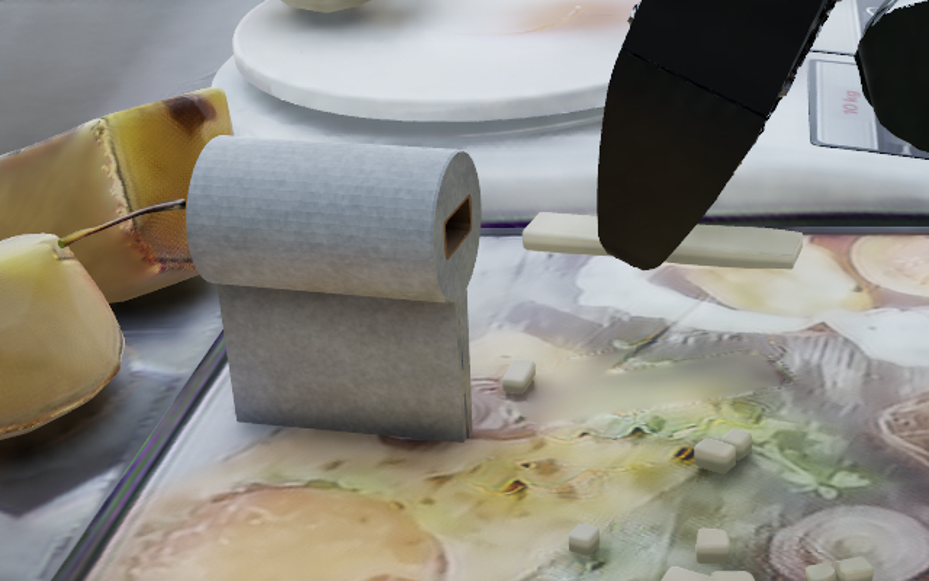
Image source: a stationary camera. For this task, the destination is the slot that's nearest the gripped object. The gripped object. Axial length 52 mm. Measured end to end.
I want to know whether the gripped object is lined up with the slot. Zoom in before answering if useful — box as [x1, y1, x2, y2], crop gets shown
[330, 70, 710, 450]
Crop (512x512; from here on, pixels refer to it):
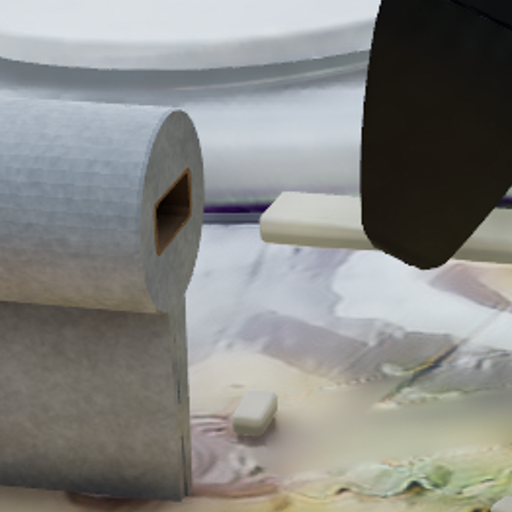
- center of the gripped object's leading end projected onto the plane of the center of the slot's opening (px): [176, 209]
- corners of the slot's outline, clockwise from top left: [187, 169], [190, 214], [158, 252], [155, 207]
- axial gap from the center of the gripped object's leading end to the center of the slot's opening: 14.0 mm
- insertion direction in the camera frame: [-0.95, -0.08, 0.30]
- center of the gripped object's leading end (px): [269, 216]
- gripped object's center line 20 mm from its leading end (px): [404, 227]
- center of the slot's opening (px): [173, 211]

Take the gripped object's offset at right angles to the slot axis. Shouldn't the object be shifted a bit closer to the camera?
Yes

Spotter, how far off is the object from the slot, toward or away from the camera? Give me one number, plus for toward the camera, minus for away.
-1.6 mm
